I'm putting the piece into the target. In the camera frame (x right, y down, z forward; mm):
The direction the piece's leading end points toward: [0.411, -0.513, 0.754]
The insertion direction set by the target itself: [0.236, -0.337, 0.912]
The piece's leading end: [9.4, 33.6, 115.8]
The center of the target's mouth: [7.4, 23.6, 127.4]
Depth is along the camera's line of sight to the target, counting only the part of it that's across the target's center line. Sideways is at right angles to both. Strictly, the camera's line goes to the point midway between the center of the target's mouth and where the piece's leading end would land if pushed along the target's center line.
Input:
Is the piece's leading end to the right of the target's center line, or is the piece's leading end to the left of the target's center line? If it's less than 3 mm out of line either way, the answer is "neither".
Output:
right
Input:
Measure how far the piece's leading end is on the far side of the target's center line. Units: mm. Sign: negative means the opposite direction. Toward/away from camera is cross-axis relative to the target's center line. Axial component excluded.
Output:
+4
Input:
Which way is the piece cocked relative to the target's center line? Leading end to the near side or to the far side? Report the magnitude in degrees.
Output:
near side, 15°
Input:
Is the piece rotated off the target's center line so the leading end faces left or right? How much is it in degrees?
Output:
right, 8°
